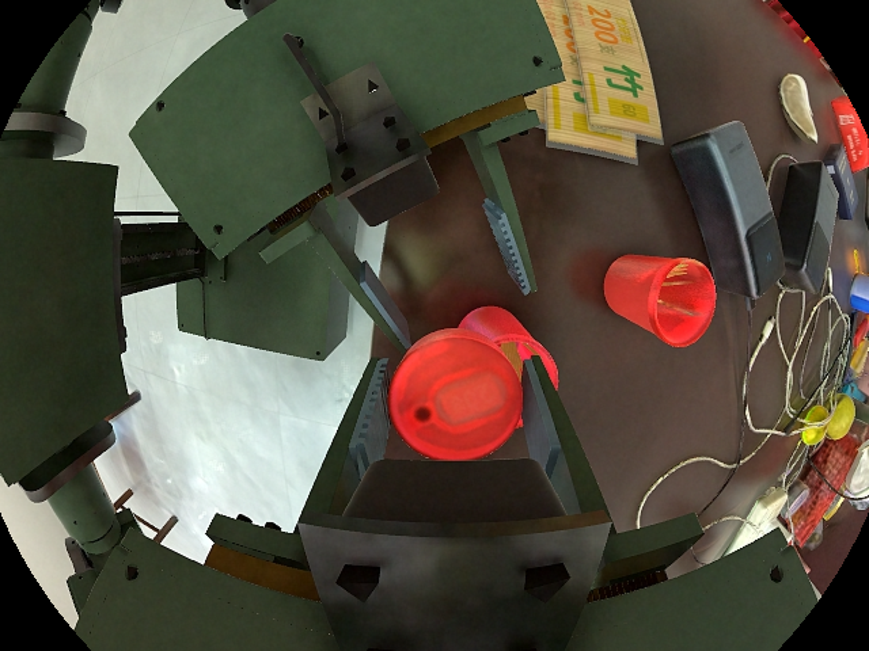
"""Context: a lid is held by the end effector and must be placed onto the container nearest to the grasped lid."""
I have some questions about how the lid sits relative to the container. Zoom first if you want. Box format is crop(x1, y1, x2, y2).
crop(230, 110, 610, 490)
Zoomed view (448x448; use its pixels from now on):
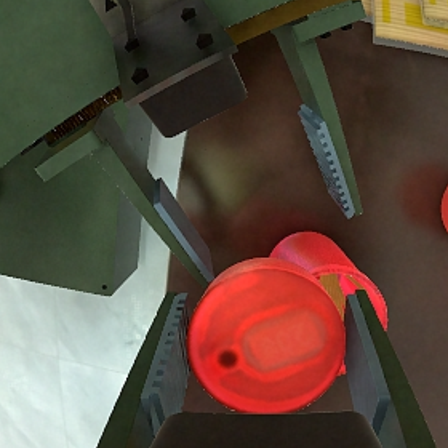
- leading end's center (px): [265, 327]
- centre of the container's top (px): [330, 327]
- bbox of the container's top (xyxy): [271, 269, 387, 377]
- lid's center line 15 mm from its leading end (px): [266, 340]
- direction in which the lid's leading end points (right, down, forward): [0.06, -0.11, 0.99]
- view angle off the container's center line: 28°
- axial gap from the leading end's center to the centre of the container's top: 8.5 mm
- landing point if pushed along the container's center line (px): [265, 317]
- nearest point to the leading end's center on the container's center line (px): [335, 336]
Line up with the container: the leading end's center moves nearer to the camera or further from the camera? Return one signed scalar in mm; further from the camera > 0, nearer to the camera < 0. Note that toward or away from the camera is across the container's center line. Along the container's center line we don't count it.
11.4
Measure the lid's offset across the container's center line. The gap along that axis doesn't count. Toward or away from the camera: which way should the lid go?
Away from the camera
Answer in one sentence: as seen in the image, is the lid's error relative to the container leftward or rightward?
Its error is leftward.
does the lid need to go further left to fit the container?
no
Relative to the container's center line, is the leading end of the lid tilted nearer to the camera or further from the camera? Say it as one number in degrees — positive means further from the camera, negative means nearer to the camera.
9
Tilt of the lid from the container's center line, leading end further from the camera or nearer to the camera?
further
